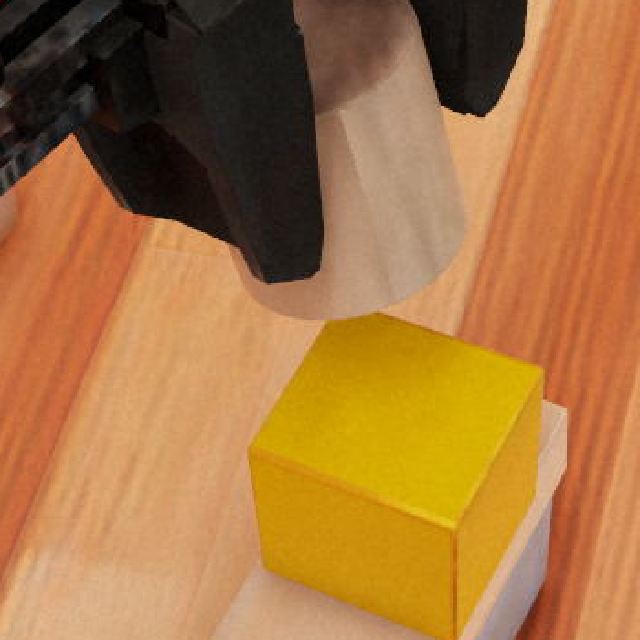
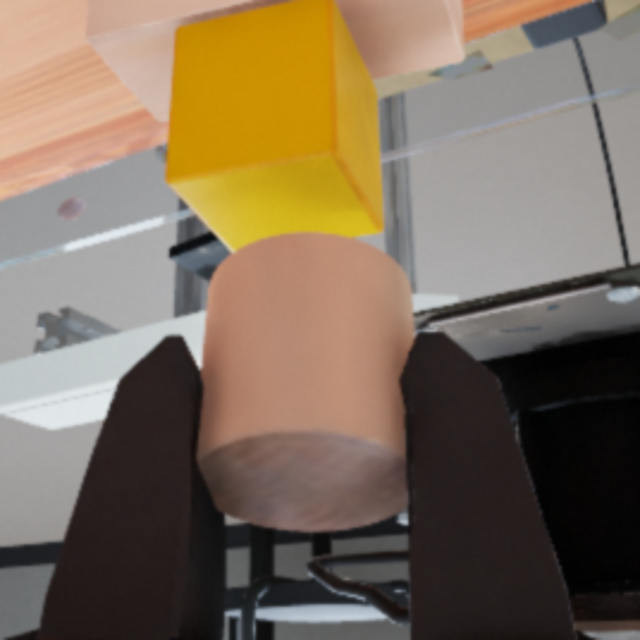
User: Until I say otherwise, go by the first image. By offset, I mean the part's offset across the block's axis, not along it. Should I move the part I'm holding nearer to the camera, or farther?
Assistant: I should move it nearer.
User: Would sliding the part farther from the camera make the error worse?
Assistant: Yes
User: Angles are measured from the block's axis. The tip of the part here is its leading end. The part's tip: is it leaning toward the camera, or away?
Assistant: toward
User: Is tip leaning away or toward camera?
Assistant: toward
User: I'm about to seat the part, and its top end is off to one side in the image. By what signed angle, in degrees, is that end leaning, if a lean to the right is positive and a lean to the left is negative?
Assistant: -11°
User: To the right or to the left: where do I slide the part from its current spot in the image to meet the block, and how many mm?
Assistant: To the right, 4.8 mm
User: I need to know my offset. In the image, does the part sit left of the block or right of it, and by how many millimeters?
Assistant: Left of it, 4.8 mm
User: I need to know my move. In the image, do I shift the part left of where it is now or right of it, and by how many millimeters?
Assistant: Right of it, 4.8 mm
